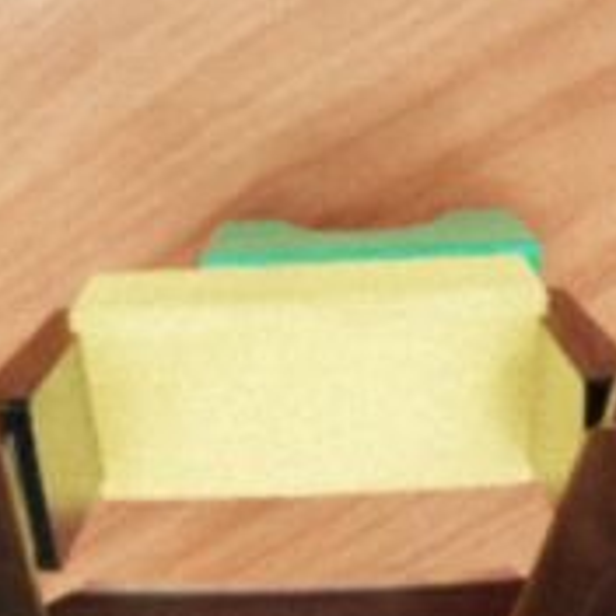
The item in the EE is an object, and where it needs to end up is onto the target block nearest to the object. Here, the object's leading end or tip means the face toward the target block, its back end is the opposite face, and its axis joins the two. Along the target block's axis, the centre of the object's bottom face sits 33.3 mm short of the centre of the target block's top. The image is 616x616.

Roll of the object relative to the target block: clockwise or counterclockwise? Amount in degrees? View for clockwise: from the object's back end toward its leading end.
clockwise, 1 deg

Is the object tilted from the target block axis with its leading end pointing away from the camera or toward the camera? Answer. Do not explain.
toward

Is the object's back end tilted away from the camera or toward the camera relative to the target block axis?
away

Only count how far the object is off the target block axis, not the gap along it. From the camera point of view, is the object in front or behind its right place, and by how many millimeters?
In front, 8.0 mm

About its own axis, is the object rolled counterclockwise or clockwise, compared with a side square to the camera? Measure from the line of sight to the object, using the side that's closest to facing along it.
counterclockwise
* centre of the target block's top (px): (373, 328)
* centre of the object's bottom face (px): (311, 355)
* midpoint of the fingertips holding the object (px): (311, 353)
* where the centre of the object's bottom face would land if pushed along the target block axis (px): (315, 288)
